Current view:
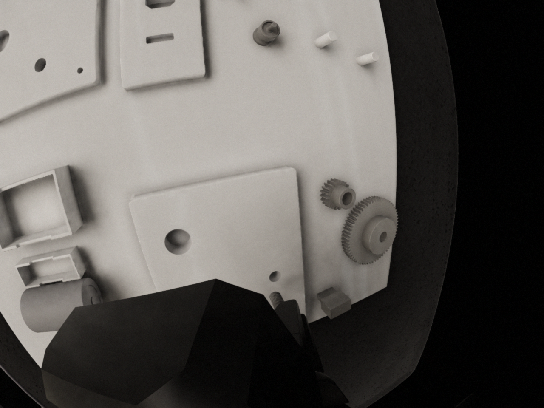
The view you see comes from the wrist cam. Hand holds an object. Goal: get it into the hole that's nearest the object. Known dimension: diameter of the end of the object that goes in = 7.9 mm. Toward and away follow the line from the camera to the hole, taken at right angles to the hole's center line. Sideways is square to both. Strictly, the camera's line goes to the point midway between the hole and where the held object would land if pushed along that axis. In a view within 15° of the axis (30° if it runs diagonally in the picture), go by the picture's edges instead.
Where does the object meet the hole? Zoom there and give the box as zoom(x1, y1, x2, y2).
zoom(210, 240, 310, 340)
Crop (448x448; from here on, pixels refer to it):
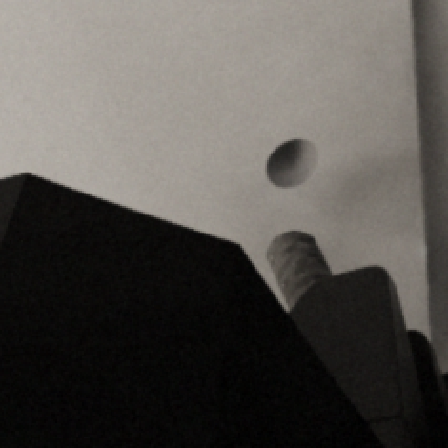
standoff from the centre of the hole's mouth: 12.6 mm
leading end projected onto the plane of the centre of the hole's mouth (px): (262, 206)
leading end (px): (291, 249)
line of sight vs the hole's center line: 38 degrees
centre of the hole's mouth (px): (293, 164)
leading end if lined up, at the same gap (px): (324, 204)

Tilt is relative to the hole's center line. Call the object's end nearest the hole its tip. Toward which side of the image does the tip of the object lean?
Right

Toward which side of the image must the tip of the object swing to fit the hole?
Left
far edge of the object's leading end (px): (302, 265)
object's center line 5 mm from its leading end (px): (300, 269)

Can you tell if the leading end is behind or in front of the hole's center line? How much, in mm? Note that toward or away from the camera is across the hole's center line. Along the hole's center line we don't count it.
3.7 mm behind

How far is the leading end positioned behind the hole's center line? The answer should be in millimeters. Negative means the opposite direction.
+3.7
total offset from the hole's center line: 8.9 mm
